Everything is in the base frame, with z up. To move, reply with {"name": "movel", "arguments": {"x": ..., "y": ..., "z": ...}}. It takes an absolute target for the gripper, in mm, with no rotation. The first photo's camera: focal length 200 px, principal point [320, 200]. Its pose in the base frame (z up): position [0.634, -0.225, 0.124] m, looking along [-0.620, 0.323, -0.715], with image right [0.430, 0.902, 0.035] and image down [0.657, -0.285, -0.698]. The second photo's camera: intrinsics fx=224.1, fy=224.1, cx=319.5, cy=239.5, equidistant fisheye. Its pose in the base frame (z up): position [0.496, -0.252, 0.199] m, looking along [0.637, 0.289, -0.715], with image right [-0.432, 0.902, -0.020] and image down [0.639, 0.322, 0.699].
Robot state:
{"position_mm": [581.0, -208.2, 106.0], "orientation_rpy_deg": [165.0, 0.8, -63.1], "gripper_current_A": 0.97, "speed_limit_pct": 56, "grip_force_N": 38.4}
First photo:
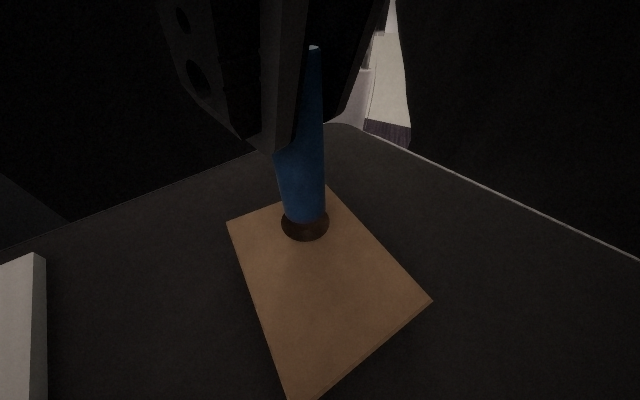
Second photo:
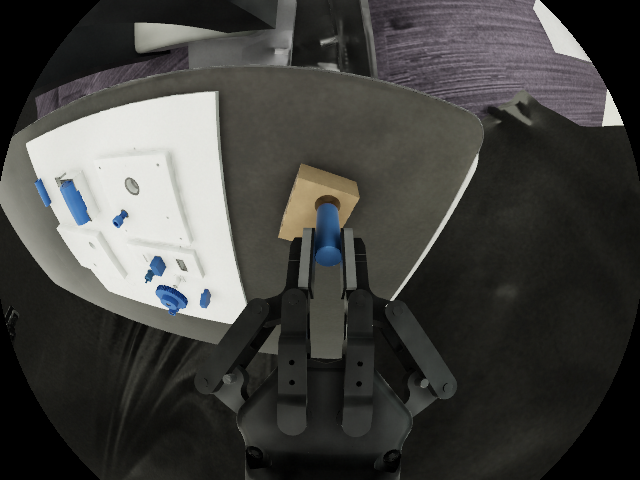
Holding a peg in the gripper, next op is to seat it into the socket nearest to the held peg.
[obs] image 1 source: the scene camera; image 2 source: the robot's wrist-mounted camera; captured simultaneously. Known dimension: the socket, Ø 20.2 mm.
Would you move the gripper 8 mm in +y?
{"name": "movel", "arguments": {"x": 581.0, "y": -200.2, "z": 106.0}}
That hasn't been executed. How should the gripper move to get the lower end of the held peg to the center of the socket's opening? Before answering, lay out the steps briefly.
Now at [581.0, -208.2, 106.0]
Move by [-0.1, 0.1, -7.6]
x: 581.0 - 0.1 = 580.9
y: -208.2 + 0.1 = -208.1
z: 106.0 - 7.6 = 98.4
=> {"name": "movel", "arguments": {"x": 580.9, "y": -208.1, "z": 98.4}}
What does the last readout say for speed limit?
56%
